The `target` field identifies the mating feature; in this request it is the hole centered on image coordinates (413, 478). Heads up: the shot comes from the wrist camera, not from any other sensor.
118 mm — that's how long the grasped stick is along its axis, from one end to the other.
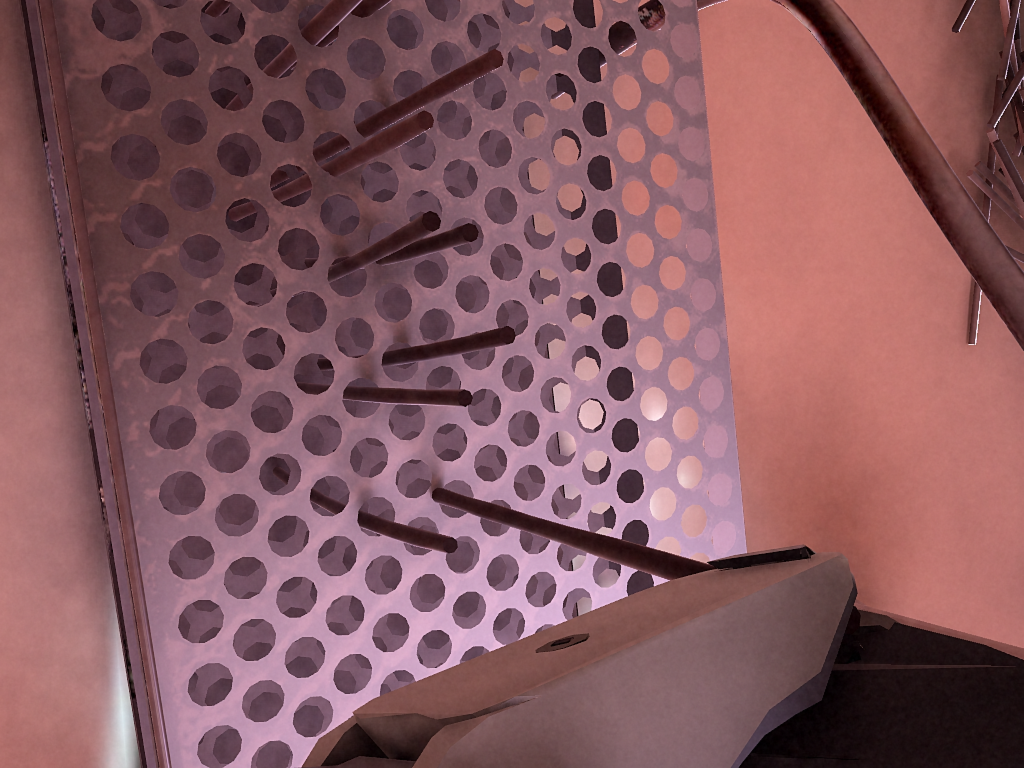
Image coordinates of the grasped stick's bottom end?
(438, 495)
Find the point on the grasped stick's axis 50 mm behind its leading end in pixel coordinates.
(539, 525)
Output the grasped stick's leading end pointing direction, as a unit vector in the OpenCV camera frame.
[-0.39, 0.01, 0.92]
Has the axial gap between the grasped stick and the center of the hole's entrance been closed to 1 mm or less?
Yes
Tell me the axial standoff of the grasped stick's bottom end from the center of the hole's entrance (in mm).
0 mm
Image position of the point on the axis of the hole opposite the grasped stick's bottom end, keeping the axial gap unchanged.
(414, 479)
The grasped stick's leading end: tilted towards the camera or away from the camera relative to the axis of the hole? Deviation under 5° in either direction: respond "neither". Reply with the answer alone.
Away
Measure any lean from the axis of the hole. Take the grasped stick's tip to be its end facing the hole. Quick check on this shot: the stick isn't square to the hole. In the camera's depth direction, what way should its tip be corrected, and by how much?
Toward the camera, 7°
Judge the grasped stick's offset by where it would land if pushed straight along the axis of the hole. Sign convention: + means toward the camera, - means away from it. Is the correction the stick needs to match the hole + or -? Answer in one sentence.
The correction is +.
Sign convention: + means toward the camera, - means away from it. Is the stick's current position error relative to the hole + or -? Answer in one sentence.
The error is -.
